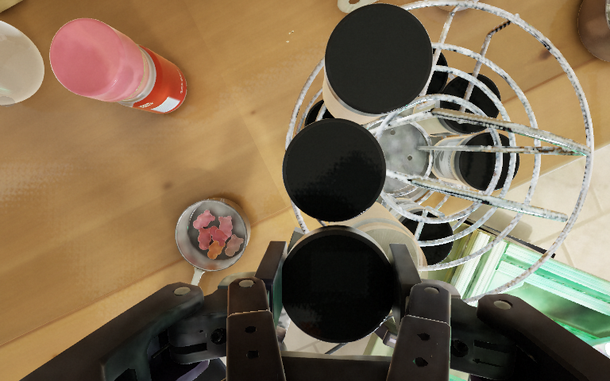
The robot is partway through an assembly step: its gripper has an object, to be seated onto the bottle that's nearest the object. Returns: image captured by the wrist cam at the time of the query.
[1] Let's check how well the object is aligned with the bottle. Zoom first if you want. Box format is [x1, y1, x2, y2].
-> [210, 121, 470, 381]
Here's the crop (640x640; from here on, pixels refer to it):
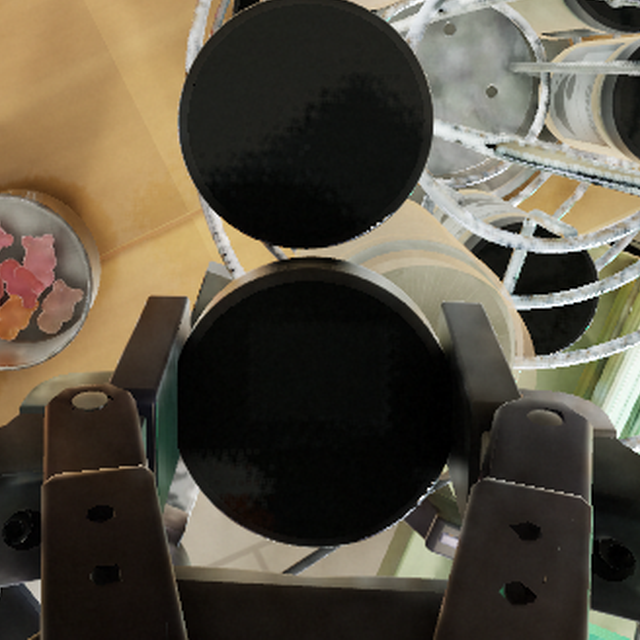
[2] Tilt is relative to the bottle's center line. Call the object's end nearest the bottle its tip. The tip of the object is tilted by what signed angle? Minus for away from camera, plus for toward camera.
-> -3°
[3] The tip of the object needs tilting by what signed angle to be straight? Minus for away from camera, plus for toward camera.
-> +3°
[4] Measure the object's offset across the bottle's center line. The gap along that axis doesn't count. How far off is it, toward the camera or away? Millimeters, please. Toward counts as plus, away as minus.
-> +7 mm
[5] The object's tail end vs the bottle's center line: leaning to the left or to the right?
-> left
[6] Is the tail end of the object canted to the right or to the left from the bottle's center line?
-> left
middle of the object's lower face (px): [312, 387]
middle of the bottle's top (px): [413, 353]
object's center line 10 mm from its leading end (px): [311, 406]
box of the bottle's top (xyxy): [316, 257, 511, 445]
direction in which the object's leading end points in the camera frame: [0.10, -0.07, 0.99]
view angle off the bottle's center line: 19 deg
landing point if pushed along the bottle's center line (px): [306, 347]
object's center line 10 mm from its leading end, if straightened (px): [315, 408]
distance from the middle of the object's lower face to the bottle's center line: 21 mm
